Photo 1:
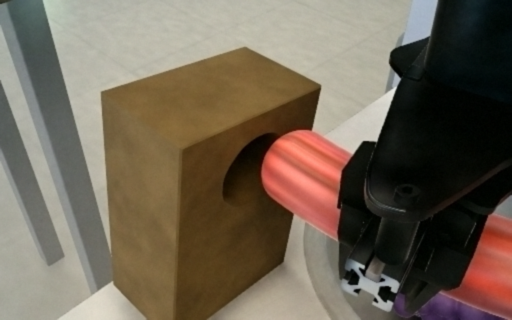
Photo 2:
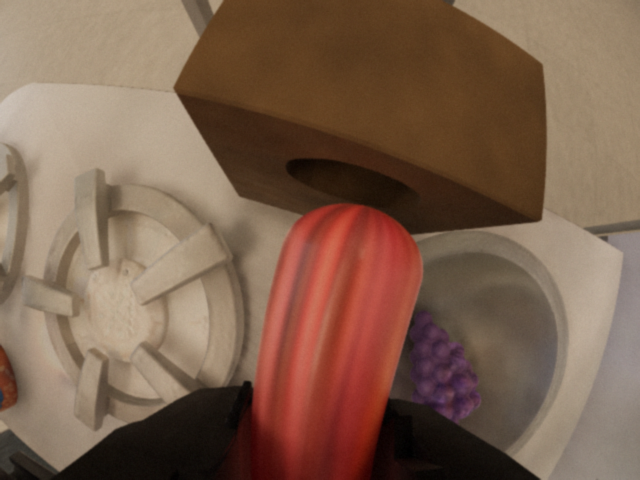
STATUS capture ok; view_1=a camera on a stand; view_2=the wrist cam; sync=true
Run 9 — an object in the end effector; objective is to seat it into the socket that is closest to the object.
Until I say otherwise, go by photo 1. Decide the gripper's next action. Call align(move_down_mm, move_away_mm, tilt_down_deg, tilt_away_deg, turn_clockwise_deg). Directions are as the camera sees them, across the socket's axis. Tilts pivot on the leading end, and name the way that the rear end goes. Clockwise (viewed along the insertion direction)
align(6.2, 8.1, 9, -9, 0)
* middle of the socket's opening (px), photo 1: x=253, y=170
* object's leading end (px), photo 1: x=267, y=157
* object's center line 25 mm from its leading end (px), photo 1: x=335, y=186
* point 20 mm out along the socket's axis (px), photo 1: x=296, y=198
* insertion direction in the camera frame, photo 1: [-0.72, -0.47, 0.51]
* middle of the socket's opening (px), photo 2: x=352, y=186
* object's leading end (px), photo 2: x=348, y=204
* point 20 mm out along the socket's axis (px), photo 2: x=327, y=274
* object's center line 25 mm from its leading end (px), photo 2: x=341, y=339
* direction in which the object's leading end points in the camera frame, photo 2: [0.05, -1.00, 0.05]
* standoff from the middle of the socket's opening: 6.3 mm
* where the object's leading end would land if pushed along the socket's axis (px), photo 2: x=357, y=173
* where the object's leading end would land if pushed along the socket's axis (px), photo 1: x=253, y=148
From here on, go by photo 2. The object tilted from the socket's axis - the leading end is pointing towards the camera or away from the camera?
towards
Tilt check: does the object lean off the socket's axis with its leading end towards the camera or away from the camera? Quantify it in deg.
2 degrees towards
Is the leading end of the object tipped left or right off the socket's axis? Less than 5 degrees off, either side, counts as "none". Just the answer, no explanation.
left
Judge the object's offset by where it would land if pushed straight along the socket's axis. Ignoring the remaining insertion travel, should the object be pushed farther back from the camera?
Yes.
